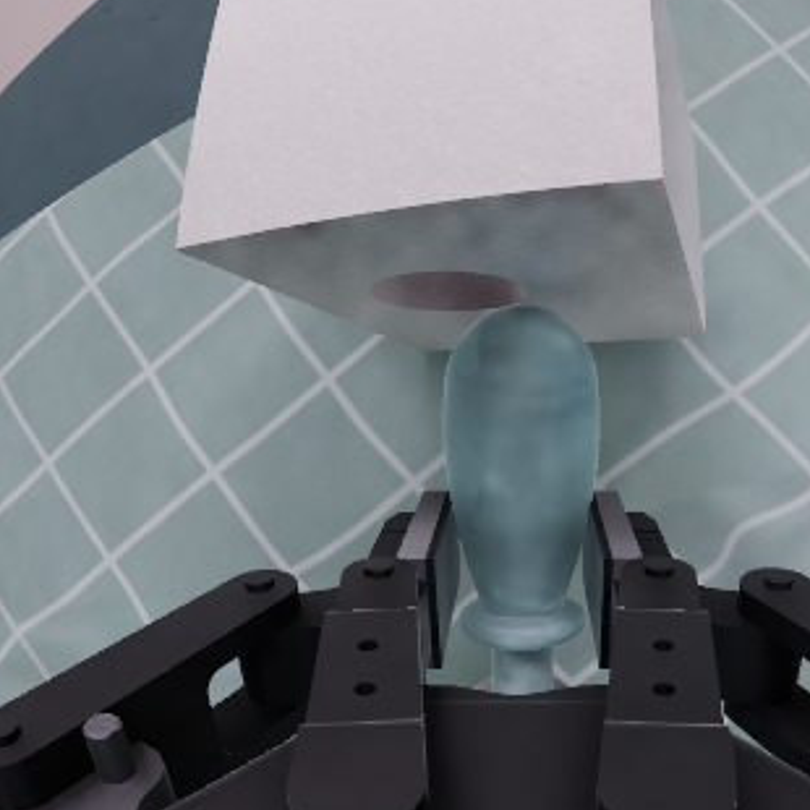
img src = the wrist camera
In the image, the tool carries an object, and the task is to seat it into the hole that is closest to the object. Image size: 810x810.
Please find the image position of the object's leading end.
[521, 304]
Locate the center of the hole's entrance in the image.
[448, 293]
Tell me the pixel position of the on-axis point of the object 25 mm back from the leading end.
[521, 427]
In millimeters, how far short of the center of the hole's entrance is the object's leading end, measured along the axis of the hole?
2.4 mm
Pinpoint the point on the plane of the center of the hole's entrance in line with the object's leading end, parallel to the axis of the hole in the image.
[521, 292]
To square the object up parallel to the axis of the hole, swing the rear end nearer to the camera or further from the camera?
nearer
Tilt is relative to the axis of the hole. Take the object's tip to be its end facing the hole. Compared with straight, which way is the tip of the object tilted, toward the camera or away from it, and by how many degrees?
Toward the camera, 9°
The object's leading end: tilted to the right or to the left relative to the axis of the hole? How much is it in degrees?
left, 1°
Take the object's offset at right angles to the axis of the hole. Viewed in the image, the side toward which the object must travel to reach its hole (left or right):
Left
